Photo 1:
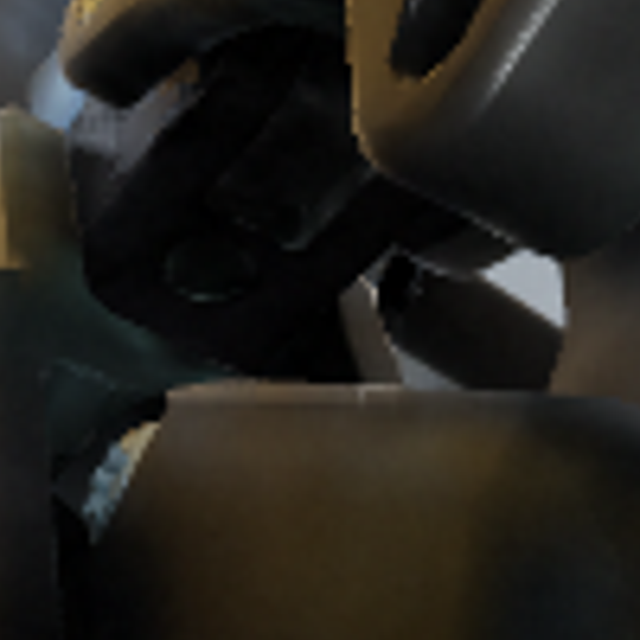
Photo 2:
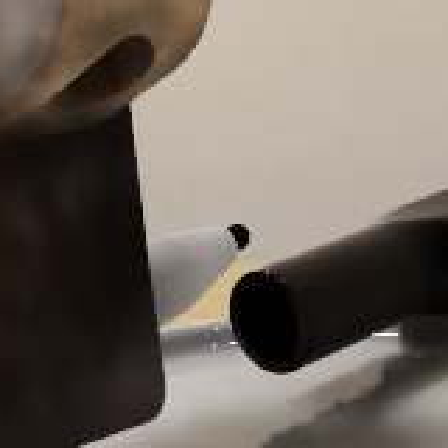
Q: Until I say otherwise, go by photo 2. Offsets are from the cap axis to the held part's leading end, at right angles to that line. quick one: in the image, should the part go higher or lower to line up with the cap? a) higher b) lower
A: b
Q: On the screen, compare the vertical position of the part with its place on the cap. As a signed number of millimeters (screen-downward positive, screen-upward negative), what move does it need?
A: +8.4 mm
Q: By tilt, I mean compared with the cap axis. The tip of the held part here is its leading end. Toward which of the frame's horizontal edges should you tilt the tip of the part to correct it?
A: Toward the bottom edge
